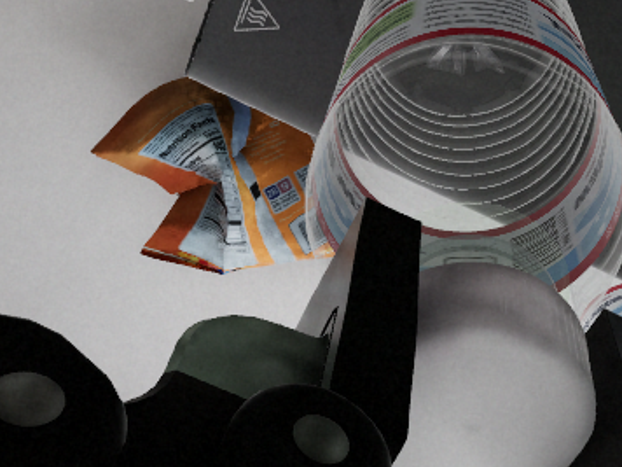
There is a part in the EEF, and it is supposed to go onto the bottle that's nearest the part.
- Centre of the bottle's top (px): (469, 317)
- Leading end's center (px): (470, 360)
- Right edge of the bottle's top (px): (560, 316)
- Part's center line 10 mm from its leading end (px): (471, 416)
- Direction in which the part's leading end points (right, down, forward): [0.05, -0.54, 0.84]
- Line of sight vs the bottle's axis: 34.5°
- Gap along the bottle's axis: 30.1 mm
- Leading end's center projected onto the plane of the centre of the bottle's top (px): (469, 236)
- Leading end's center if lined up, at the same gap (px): (470, 451)
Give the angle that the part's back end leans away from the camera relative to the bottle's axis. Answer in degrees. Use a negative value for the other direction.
-0.1
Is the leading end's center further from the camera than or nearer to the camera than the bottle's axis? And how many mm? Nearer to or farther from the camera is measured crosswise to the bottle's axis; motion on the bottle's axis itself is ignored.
Nearer, 14.5 mm
